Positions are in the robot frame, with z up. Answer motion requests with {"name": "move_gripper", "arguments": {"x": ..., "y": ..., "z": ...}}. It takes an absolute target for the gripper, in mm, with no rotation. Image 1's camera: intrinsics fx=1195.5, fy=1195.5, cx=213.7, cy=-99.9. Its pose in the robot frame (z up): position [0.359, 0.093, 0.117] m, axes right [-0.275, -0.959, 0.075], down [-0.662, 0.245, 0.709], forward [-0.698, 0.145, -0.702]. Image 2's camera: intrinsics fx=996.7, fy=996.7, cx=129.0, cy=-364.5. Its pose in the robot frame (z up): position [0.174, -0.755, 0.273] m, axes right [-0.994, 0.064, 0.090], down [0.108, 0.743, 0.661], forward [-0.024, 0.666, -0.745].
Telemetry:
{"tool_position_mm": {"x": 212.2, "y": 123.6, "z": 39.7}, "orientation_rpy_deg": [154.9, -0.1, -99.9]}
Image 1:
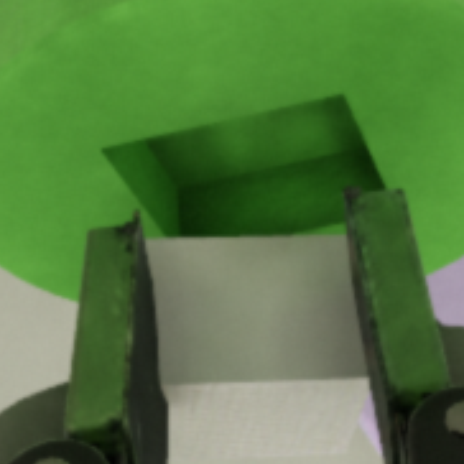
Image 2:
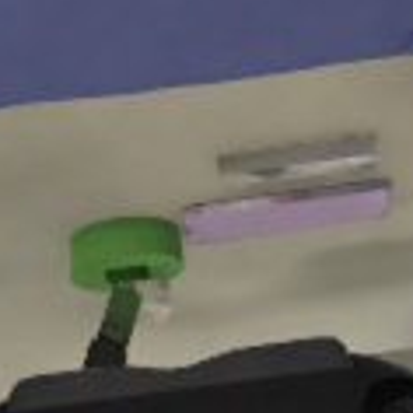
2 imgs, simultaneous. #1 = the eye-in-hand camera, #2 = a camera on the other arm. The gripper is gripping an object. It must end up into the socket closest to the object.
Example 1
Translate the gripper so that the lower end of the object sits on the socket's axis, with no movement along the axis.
{"name": "move_gripper", "arguments": {"x": 225.1, "y": 116.9, "z": 39.7}}
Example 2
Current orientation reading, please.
[154.9, -0.1, -99.9]
